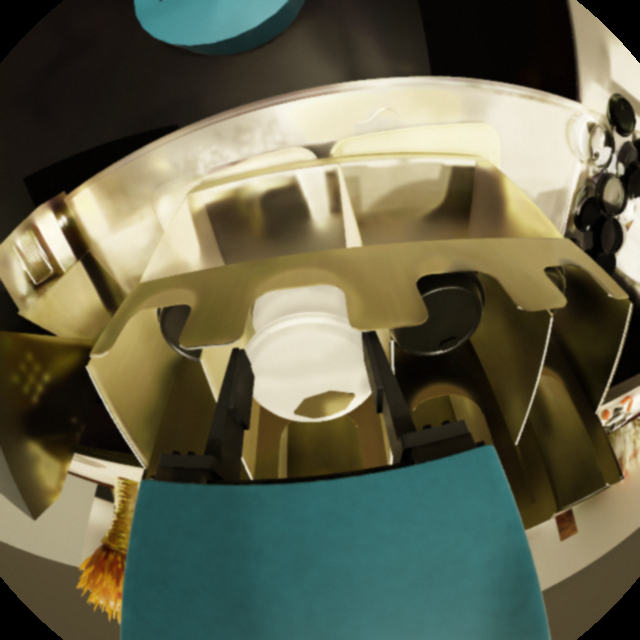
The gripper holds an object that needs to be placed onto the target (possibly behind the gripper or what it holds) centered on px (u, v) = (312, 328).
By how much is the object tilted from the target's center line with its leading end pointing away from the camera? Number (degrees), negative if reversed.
11

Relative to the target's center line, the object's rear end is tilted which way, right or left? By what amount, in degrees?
right, 2°

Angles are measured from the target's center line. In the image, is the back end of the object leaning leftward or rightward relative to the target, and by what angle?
Rightward, 2°
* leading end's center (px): (311, 371)
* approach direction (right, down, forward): [-0.02, -0.67, 0.74]
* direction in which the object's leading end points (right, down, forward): [-0.05, -0.52, 0.85]
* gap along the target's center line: 41.6 mm
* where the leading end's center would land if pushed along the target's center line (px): (311, 328)
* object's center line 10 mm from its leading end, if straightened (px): (311, 384)
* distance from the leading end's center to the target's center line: 0.4 mm
